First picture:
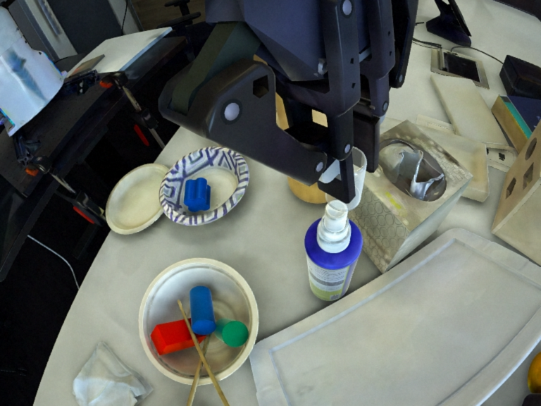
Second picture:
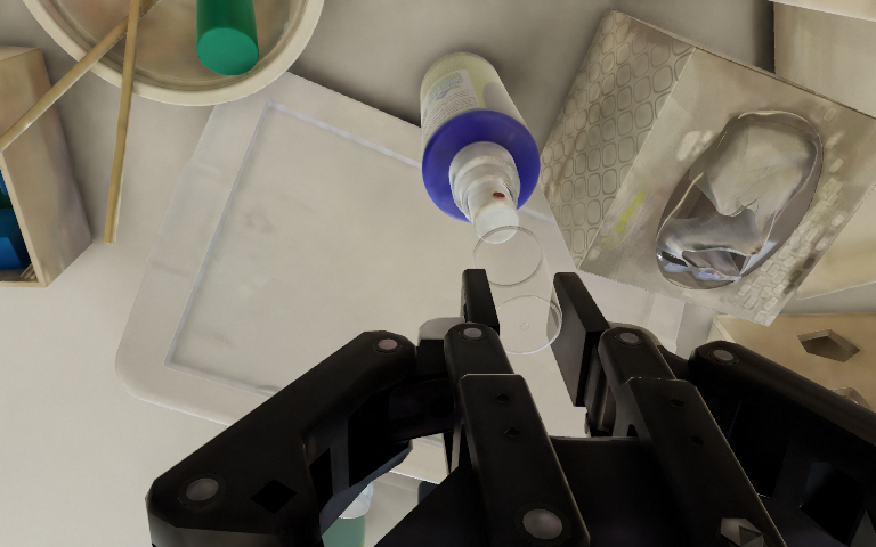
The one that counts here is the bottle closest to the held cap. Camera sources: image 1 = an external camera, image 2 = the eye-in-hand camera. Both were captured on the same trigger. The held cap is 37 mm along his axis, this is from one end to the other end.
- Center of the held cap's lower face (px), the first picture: (343, 195)
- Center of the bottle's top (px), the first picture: (336, 209)
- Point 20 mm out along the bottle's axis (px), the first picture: (337, 193)
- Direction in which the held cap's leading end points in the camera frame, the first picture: [0.15, 0.50, 0.85]
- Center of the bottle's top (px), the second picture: (496, 224)
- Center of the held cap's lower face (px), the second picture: (507, 257)
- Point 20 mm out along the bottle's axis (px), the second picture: (504, 251)
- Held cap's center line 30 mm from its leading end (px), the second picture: (520, 311)
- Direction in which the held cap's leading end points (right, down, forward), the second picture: [-0.02, -0.53, 0.85]
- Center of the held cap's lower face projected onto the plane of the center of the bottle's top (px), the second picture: (500, 232)
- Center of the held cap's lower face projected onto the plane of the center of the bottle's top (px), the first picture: (341, 209)
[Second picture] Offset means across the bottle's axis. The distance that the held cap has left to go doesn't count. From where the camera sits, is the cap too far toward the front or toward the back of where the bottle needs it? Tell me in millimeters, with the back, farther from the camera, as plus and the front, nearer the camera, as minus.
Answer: +3.8 mm
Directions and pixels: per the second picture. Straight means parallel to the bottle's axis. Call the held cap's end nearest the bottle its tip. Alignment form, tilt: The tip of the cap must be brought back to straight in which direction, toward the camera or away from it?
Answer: The tip must be brought back 2° away from the camera.
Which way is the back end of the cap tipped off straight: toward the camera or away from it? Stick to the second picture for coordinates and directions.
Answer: The back end is tipped away from the camera.
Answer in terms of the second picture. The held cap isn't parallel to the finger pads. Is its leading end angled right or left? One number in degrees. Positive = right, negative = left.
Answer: -1
